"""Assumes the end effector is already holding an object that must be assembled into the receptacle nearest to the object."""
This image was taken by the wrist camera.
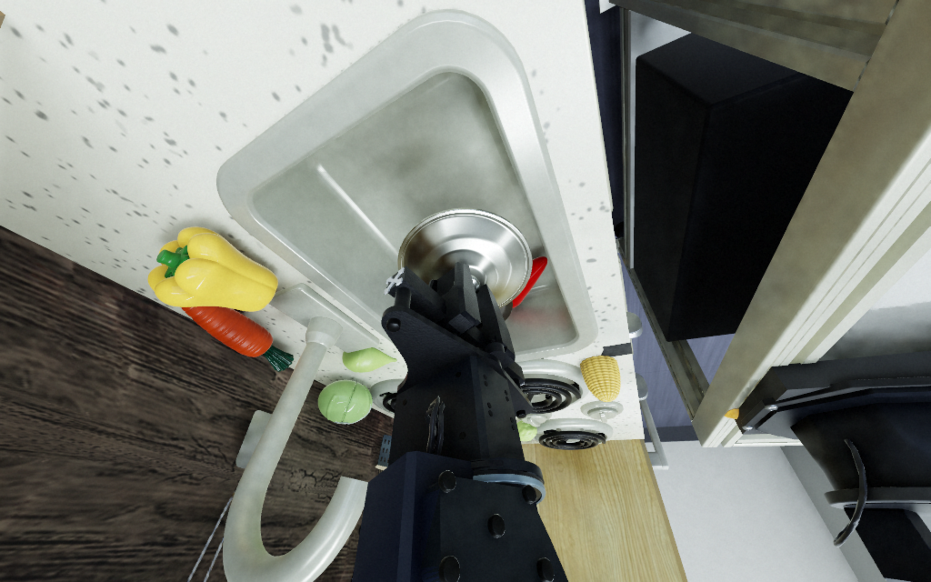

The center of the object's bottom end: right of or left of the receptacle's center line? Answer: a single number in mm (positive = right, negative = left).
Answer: 11.7

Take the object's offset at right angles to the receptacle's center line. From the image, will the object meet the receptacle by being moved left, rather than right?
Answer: Yes

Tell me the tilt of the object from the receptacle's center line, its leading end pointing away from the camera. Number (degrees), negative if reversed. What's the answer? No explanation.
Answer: 7.1

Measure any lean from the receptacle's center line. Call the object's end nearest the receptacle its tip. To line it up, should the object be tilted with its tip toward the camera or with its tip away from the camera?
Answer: Tilt it 7.1° with its tip toward the camera.

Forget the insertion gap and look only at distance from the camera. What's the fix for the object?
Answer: Move it away from the camera.

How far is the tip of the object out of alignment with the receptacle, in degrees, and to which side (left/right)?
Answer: 3.1 degrees, left

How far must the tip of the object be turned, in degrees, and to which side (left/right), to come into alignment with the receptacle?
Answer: 3.1 degrees, right
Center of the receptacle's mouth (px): (446, 288)
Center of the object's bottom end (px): (465, 269)
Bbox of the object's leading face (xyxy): [398, 207, 531, 314]
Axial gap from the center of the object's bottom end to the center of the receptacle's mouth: 6.1 mm
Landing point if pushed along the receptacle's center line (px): (465, 263)
